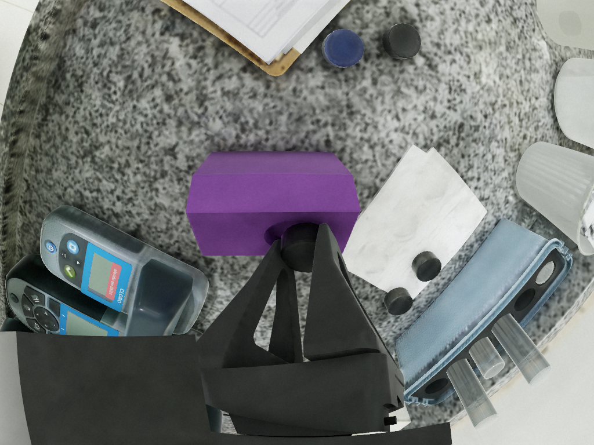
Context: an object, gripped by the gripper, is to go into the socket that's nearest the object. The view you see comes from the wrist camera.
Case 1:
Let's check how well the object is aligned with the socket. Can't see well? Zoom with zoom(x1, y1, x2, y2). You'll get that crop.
zoom(250, 160, 390, 300)
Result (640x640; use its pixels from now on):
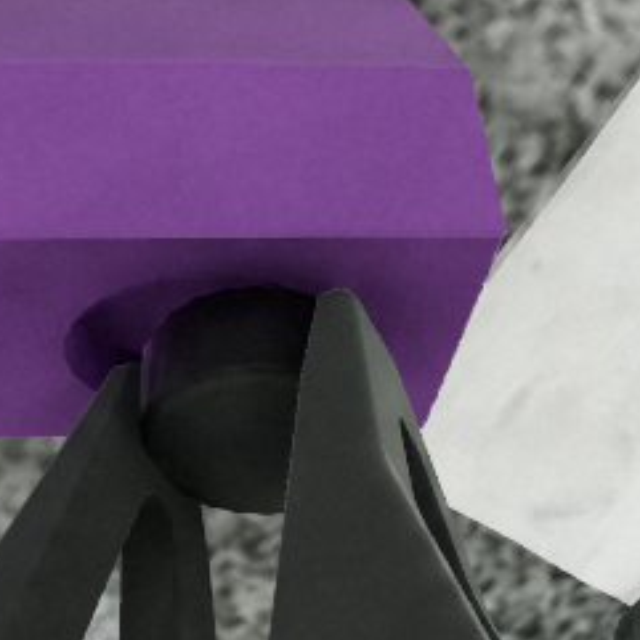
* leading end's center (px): (261,362)
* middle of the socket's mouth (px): (198,347)
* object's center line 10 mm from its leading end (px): (260,429)
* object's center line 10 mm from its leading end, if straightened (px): (268,439)
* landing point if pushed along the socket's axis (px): (259,336)
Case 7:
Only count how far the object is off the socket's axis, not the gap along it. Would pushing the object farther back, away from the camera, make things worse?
No
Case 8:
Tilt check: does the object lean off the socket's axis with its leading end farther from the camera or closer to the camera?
farther
